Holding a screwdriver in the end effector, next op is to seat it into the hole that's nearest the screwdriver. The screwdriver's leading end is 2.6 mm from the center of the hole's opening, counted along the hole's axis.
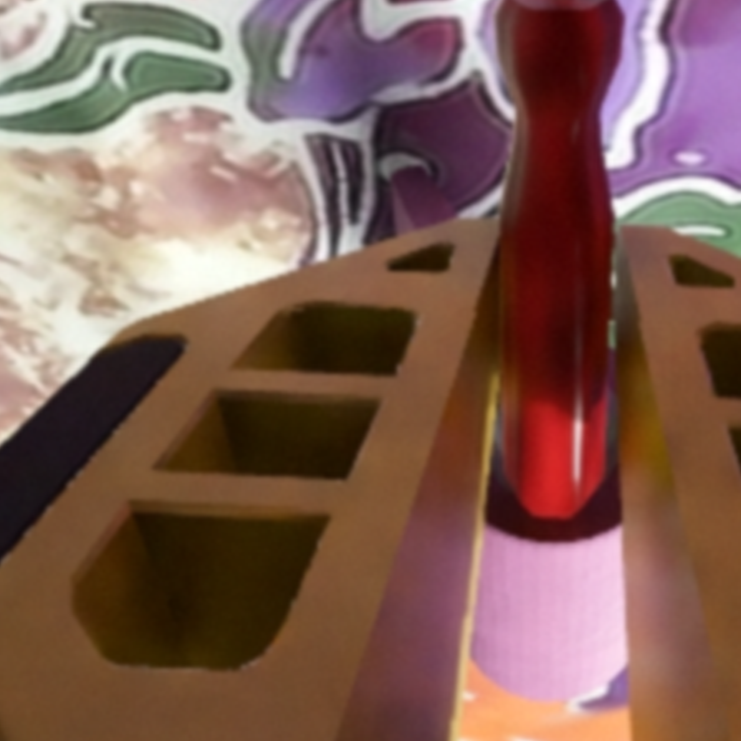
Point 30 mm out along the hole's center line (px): (557, 252)
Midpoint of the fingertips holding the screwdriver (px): (557, 259)
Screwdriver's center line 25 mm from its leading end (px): (555, 306)
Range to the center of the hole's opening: 12.1 cm
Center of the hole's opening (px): (553, 427)
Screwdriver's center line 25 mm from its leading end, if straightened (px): (556, 346)

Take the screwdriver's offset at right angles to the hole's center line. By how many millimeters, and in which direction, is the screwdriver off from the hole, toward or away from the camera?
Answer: 9.5 mm toward the camera

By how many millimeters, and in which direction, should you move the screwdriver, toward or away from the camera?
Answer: 9.5 mm away from the camera
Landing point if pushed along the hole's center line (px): (552, 504)
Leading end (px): (553, 491)

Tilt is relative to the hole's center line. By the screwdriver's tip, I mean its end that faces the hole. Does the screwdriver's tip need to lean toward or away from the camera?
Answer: It needs to lean away from the camera.
